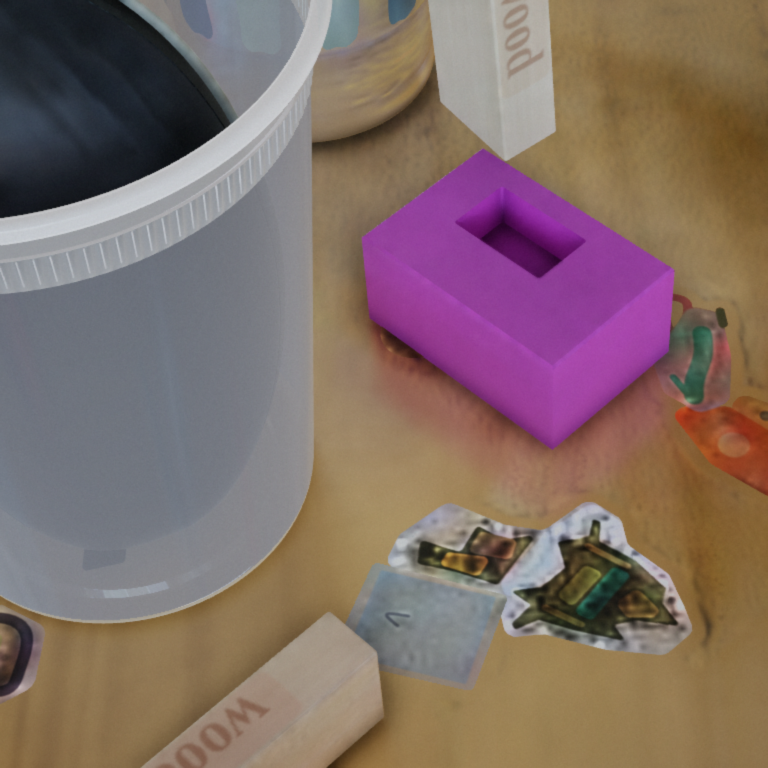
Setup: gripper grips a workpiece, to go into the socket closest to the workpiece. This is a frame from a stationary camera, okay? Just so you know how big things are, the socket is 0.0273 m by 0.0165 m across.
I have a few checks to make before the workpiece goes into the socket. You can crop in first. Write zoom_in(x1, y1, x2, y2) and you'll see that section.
zoom_in(330, 0, 740, 410)
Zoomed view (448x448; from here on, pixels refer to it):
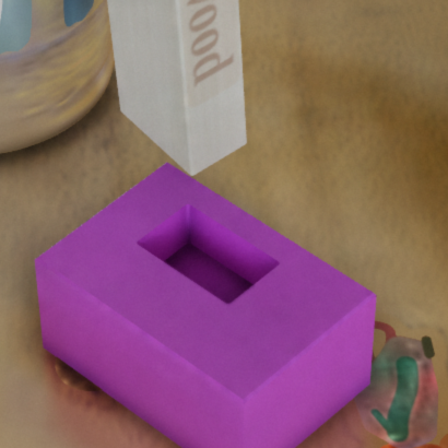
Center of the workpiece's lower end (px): (183, 127)
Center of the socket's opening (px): (207, 252)
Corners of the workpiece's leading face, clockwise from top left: (119, 111), (174, 79), (248, 144), (191, 178)
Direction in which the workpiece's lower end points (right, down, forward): [0.11, 0.60, 0.79]
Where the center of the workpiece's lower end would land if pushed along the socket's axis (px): (185, 223)
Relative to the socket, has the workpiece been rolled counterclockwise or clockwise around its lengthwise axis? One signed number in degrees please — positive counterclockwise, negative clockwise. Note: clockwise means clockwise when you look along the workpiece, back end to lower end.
-9.7
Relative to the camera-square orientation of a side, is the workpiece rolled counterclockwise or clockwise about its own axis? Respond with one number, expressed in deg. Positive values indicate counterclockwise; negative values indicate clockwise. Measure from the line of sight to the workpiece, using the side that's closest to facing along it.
33.3
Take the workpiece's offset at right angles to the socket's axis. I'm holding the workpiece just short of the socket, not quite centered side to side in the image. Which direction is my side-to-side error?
Leftward.
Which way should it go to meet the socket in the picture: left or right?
Right
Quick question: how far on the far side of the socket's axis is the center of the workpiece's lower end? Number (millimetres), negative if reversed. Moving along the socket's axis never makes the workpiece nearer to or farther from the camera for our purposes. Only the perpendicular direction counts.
9.1
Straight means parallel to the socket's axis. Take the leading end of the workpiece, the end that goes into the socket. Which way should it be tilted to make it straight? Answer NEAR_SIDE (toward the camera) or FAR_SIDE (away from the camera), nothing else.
NEAR_SIDE
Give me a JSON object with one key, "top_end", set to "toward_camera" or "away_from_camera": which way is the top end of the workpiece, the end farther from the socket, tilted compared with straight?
{"top_end": "toward_camera"}
